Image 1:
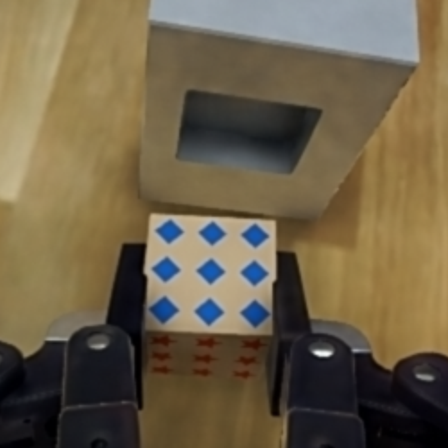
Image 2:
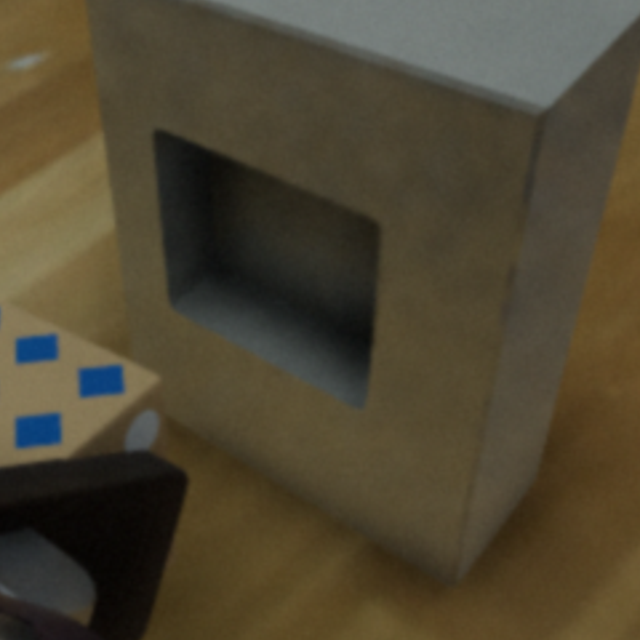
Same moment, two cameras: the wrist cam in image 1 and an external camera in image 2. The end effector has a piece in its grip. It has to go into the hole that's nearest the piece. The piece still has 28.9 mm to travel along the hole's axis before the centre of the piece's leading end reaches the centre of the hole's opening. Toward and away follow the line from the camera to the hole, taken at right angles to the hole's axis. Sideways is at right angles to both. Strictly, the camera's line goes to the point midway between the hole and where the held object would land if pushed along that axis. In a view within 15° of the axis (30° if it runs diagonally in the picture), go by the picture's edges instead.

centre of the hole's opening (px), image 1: (244, 136)
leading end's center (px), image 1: (211, 244)
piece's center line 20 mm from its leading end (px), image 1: (206, 316)
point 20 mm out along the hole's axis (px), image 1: (240, 204)
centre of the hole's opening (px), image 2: (260, 271)
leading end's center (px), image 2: (84, 420)
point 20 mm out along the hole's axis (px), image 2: (162, 361)
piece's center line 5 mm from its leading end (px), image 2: (57, 442)
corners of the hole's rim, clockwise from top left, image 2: (151, 125), (382, 221), (366, 414), (169, 308)
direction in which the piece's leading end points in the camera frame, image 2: [0.70, -0.47, 0.54]
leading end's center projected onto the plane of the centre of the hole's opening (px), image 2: (225, 291)
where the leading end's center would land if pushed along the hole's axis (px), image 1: (218, 147)

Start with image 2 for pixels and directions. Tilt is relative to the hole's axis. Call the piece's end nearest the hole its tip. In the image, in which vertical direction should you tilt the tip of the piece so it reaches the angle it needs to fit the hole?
Up

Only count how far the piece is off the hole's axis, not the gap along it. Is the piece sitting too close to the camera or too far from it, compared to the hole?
Too far

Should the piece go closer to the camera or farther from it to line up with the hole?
Closer

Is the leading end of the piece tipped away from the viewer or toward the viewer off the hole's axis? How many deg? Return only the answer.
4.9 degrees away

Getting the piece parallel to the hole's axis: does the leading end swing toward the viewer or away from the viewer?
toward

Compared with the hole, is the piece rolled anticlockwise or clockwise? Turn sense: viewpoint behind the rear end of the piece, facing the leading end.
anticlockwise

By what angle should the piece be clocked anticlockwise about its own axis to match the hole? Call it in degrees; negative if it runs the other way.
-5.3
